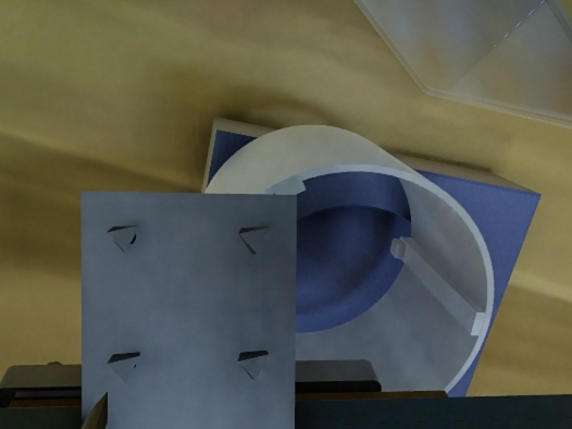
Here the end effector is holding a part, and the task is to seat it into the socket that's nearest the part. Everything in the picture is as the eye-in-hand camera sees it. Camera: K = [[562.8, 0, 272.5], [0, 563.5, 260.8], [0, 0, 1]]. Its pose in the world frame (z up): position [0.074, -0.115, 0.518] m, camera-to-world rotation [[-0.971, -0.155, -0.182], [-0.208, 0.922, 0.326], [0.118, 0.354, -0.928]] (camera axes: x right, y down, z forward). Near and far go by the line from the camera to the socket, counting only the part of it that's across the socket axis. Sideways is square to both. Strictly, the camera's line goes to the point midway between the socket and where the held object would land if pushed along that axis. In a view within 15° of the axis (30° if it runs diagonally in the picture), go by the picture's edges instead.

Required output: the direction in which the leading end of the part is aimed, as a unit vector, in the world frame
[-0.01, -0.02, -1.00]
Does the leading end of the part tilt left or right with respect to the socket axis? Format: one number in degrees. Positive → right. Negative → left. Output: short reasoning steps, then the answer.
Leading end at x=307, y=238
50 mm back along its center line: x=335, y=297
If it were straight, that would be at x=338, y=294
The difference has a component of 3.7 px left
At about 3.49 px/mm, that's 3.7 / 3.49 = 1.1 mm
Its tail end leans asin(1.1 / 50) = 1° that way, so its leading end points right
Answer: 1
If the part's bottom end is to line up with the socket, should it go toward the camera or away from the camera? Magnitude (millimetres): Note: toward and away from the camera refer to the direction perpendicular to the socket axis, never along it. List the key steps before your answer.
Leading end at x=307, y=238, socket at x=344, y=308
Gap along the axis ≈ 2.7 mm
Pushed straight in, it lands at x=306, y=236
Its miss has a component of 81.9 px toward the camera
Scale that way ≈ 2.36 px/mm
Offset = 81.9 / 2.36 = 34.7 mm
Answer: 34.7 mm away
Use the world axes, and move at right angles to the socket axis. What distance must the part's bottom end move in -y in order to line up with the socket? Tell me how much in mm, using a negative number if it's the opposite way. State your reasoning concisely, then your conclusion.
Move right ≈ -0.3 mm, along [-0.76, -0.65, 0.00]
Move away from the camera ≈ 34.7 mm, along [-0.65, 0.76, 0.00]
y: -0.3 × -0.65 + 34.7 × 0.76 = 26.6 mm
Answer: -26.6
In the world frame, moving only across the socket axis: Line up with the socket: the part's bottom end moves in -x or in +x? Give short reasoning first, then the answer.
Move right ≈ -0.3 mm, along [-0.76, -0.65, 0.00]
Move away from the camera ≈ 34.7 mm, along [-0.65, 0.76, 0.00]
x: -0.3 × -0.76 + 34.7 × -0.65 = -22.3 mm
Answer: -x
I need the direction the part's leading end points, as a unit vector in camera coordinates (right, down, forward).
[-0.10, -0.37, 0.92]
